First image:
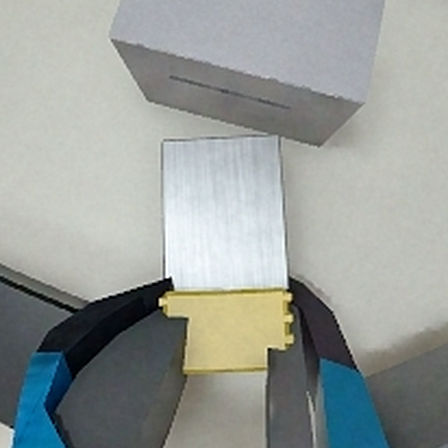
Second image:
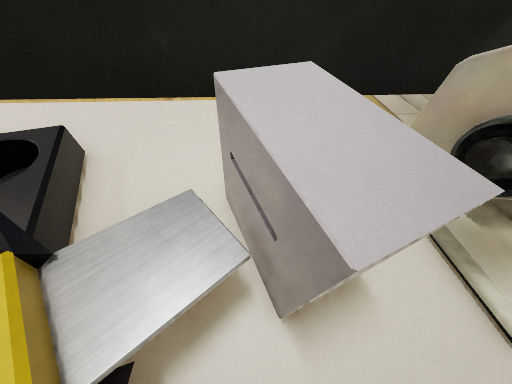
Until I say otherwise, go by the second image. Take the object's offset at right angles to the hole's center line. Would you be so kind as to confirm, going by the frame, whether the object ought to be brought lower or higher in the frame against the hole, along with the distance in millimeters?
Higher, 7.0 mm

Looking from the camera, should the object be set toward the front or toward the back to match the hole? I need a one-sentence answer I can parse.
It should be set toward the front.

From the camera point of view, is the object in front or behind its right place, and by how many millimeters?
Behind, 10.4 mm

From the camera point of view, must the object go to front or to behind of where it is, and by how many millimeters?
To front, 10.4 mm

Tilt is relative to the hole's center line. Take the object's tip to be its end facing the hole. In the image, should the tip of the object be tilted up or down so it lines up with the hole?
down

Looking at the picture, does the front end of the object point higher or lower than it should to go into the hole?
higher

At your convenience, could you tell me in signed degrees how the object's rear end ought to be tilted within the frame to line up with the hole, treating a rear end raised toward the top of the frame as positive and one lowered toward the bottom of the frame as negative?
+11°

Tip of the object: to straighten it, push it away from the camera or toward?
Toward

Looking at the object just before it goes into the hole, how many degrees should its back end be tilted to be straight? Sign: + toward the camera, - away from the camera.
-15°

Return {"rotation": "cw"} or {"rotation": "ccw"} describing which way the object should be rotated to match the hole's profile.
{"rotation": "cw"}

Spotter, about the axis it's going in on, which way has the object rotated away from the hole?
Counterclockwise

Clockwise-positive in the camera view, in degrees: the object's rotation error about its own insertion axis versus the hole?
-4°
